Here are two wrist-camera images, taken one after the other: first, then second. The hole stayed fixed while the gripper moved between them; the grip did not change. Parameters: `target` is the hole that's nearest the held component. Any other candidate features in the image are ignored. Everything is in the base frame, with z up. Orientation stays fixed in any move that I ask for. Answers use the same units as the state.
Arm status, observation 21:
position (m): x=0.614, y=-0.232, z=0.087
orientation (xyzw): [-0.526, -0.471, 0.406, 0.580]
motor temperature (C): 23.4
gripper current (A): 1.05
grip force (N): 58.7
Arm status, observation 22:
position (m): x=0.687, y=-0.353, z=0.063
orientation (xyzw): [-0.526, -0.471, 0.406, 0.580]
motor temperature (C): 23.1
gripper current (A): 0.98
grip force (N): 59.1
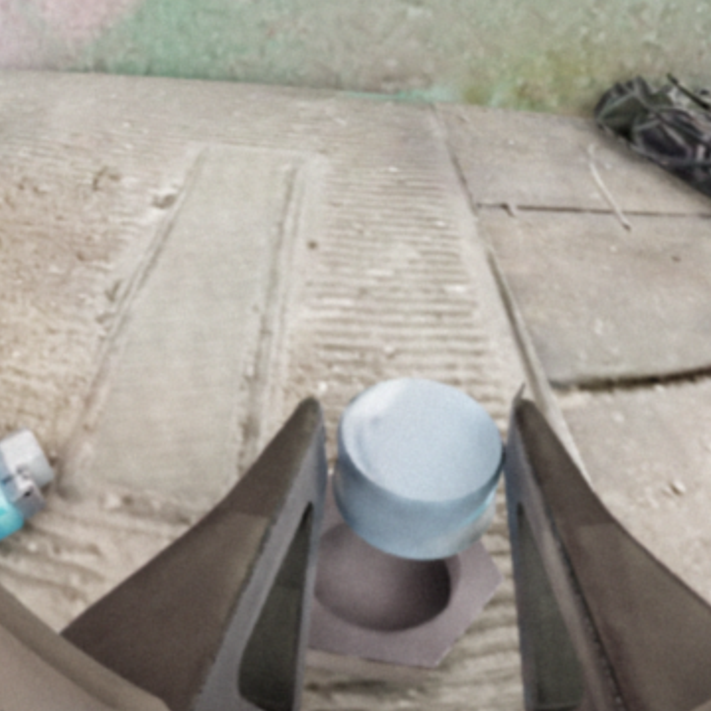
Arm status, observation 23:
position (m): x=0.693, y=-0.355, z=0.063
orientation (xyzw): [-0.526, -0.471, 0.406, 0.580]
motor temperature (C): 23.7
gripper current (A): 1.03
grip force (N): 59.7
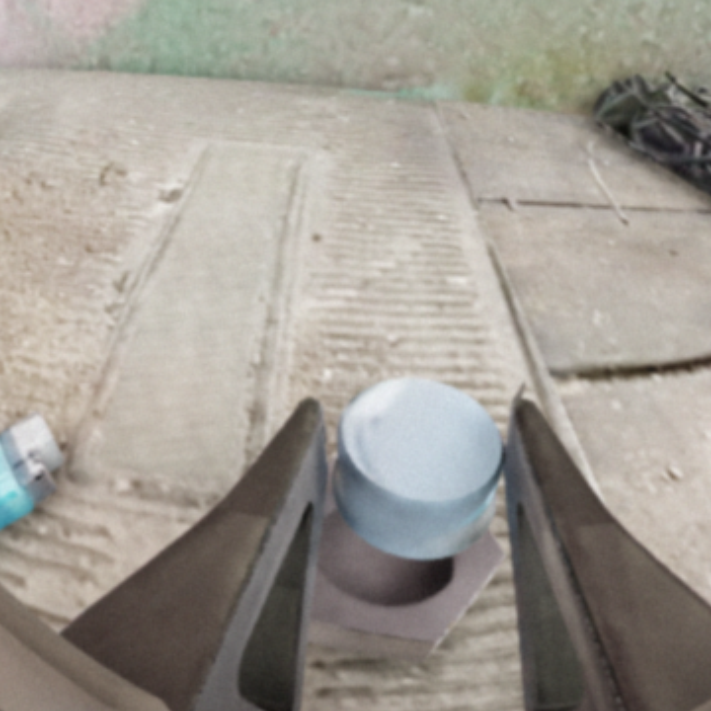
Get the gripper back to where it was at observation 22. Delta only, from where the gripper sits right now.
x=-0.006, y=0.002, z=0.000
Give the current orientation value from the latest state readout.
[-0.526, -0.471, 0.406, 0.580]
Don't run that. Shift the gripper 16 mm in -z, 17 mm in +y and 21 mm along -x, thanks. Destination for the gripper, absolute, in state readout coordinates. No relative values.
x=0.672, y=-0.338, z=0.047
